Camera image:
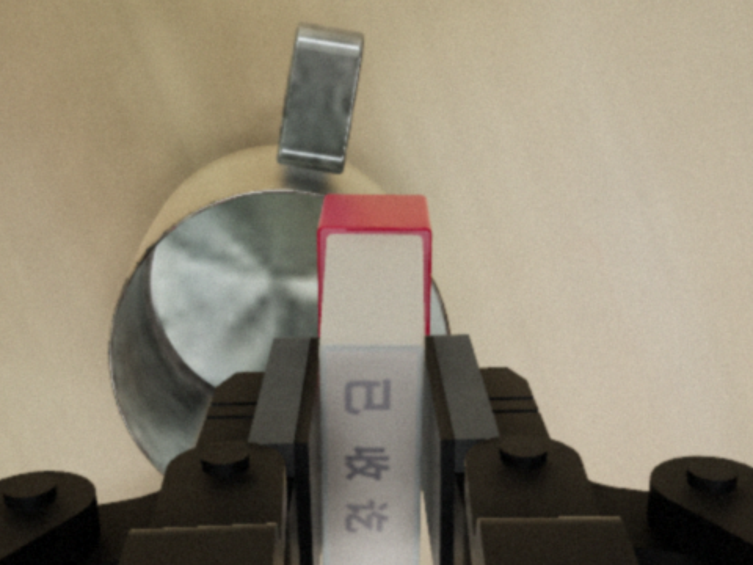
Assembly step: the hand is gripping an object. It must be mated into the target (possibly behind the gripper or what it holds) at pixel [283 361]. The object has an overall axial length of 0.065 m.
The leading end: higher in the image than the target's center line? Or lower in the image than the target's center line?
Higher

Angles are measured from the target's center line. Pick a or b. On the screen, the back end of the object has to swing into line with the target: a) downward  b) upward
b

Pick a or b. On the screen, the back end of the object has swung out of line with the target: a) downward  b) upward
a

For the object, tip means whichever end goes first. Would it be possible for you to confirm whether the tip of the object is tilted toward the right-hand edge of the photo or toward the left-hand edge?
It is tilted toward the right-hand edge.

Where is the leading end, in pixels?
(375, 299)

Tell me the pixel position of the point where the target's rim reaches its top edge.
(277, 192)

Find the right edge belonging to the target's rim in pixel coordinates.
(448, 356)

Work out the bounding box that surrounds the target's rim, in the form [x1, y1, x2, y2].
[113, 194, 447, 516]

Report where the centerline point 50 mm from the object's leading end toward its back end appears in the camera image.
(372, 417)

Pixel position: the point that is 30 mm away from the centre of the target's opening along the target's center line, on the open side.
(283, 407)

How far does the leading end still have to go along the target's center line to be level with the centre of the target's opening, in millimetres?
Hard to tell when looking along the axis: probably 0 to 13 mm. A look from the side would settle it.

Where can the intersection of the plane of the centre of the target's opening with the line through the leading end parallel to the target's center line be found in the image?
(373, 295)

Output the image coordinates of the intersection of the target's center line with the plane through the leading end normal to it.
(283, 366)
